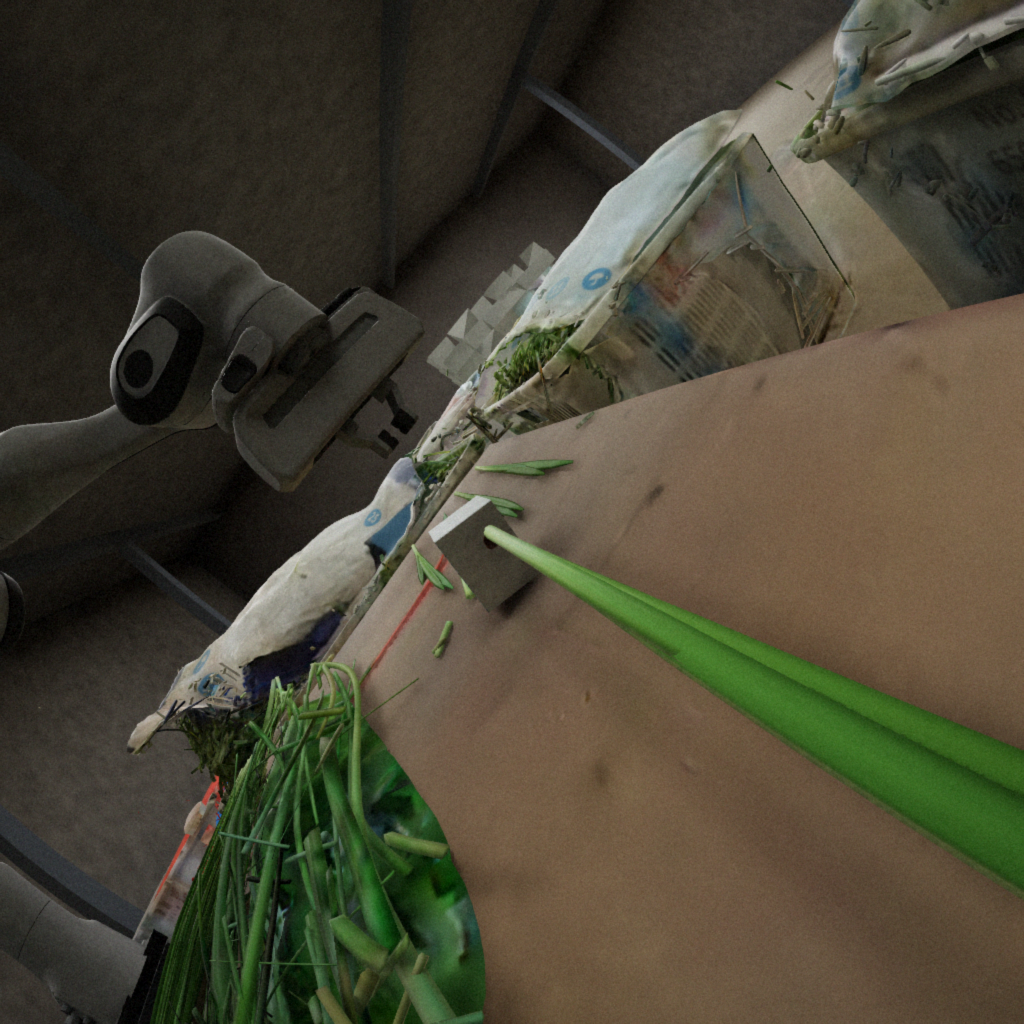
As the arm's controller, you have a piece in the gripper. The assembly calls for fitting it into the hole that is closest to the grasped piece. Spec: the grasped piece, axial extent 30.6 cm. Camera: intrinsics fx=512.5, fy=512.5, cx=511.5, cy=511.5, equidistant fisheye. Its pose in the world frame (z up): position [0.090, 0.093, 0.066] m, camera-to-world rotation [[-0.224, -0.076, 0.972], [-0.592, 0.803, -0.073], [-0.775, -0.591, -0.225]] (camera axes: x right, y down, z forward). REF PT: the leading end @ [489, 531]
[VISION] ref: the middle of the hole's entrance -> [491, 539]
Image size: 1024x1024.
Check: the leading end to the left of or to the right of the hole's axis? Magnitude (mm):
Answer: Left, 3.5 mm
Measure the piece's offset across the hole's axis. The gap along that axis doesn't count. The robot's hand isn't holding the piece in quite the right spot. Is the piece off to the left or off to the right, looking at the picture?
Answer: It's off to the left.
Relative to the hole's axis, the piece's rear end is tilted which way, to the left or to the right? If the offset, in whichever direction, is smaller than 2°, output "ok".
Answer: ok
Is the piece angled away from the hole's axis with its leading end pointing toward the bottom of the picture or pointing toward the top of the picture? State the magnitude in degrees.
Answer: 0°
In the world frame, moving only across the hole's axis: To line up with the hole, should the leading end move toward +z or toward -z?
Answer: -z
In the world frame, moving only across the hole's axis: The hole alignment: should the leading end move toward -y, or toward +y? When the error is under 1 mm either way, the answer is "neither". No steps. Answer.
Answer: +y
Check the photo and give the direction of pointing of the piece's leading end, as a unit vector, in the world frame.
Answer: [1.00, 0.01, 0.02]
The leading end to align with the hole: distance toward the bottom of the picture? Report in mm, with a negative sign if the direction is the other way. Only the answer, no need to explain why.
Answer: 4.5
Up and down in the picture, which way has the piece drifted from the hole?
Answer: Up
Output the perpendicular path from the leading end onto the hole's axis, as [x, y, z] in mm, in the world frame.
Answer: [0.0, 1.5, -5.5]
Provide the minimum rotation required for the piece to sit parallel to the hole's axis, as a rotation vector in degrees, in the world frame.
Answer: [0, 1, -1]
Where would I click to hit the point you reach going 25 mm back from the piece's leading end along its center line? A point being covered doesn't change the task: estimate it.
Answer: [506, 541]
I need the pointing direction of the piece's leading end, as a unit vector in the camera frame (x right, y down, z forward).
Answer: [-0.24, -0.08, 0.97]
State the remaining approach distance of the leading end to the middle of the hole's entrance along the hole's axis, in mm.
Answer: Unclear from nearly end-on: probably 1 to 21 mm. A side view would help.
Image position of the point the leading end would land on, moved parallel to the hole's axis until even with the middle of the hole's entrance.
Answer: [482, 527]
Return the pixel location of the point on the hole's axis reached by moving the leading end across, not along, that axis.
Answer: [499, 544]
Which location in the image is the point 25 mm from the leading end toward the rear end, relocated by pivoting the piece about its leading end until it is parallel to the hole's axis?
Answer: [504, 541]
